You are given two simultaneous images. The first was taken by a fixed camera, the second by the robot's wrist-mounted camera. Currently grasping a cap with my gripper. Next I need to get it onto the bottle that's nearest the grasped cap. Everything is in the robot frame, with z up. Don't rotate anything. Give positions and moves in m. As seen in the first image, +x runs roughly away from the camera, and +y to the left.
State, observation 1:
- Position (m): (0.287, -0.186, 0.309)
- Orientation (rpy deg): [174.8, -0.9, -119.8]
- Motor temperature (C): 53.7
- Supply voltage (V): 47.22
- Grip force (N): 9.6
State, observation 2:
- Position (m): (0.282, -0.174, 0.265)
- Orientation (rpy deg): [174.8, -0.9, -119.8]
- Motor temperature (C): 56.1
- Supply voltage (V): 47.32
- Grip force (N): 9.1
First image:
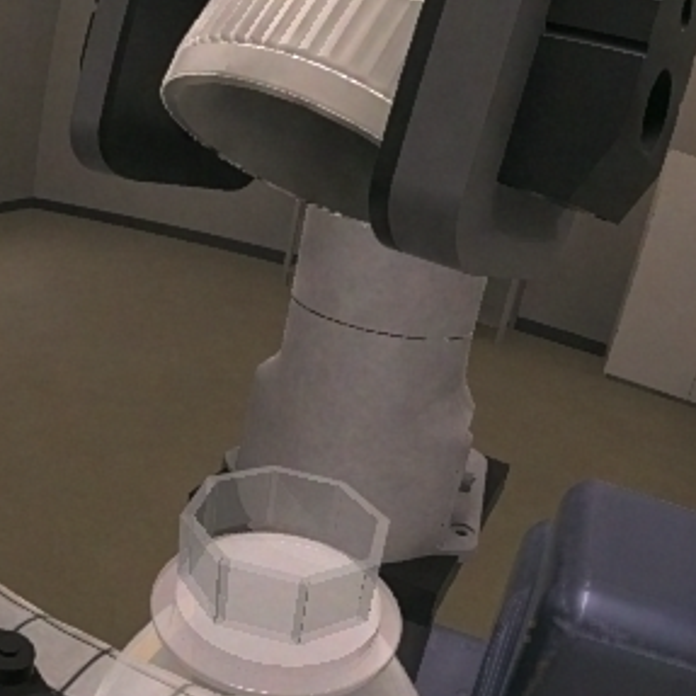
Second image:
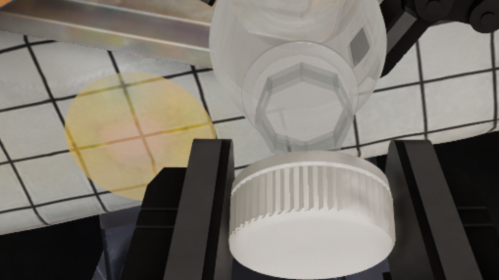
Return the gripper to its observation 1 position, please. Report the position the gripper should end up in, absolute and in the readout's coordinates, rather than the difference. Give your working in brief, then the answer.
Now at (0.282, -0.174, 0.265)
Move by (0.005, -0.012, 0.044)
x: 0.282 + 0.005 = 0.287
y: -0.174 - 0.012 = -0.186
z: 0.265 + 0.044 = 0.309
Answer: (0.287, -0.186, 0.309)

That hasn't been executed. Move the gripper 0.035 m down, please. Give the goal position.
(0.282, -0.174, 0.230)

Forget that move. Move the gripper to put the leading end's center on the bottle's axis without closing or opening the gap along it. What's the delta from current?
(0.006, -0.003, 0.000)
